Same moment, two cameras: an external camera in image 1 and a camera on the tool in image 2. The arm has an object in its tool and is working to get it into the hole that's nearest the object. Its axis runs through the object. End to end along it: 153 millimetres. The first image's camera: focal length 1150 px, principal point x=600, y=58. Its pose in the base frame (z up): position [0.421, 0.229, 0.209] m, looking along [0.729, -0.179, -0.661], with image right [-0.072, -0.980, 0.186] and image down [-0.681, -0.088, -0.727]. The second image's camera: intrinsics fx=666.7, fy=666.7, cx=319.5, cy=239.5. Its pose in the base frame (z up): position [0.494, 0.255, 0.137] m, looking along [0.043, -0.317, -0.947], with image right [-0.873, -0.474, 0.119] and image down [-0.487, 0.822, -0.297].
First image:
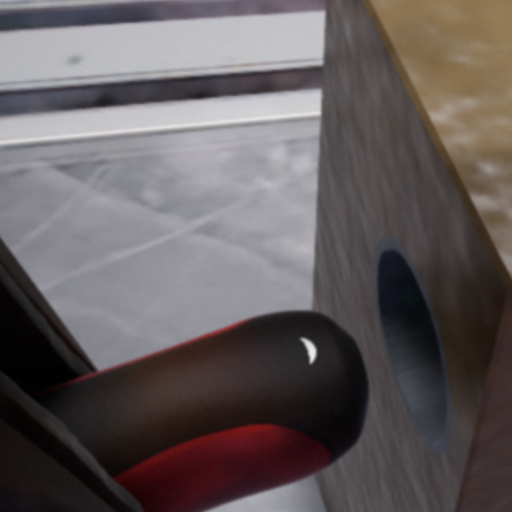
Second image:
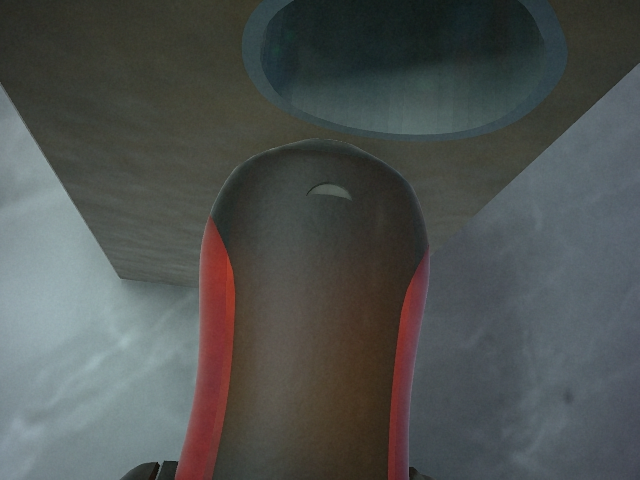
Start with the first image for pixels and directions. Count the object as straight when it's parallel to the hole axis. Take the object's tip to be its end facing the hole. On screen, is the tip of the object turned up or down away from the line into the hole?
up
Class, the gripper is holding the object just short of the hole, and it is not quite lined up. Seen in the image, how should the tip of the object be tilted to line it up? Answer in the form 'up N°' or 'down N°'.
down 3°
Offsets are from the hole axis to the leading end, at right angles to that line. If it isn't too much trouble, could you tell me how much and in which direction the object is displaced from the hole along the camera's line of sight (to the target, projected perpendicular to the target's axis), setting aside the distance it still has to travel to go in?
10.3 mm away from the camera
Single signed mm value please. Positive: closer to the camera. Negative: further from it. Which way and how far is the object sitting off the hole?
-10.3
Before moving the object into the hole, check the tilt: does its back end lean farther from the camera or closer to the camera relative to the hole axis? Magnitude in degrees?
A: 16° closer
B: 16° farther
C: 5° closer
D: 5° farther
D
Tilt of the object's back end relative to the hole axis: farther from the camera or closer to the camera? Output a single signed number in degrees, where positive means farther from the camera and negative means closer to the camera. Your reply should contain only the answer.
5
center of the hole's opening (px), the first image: x=410, y=343
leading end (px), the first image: x=360, y=366
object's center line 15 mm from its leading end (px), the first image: x=238, y=411
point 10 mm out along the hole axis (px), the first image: x=326, y=369
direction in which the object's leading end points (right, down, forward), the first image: [0.89, -0.26, 0.38]
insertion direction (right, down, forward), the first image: [0.87, -0.18, 0.45]
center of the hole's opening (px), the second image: x=400, y=69
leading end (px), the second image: x=326, y=154
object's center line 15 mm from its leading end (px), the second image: x=309, y=317
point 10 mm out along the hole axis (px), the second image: x=392, y=182
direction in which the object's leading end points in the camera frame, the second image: [0.10, -0.97, 0.21]
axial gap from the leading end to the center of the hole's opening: 4.0 mm
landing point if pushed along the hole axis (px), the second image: x=330, y=115
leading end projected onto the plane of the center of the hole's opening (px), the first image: x=392, y=356
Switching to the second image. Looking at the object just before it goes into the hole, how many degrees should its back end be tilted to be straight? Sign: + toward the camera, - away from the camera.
+6°
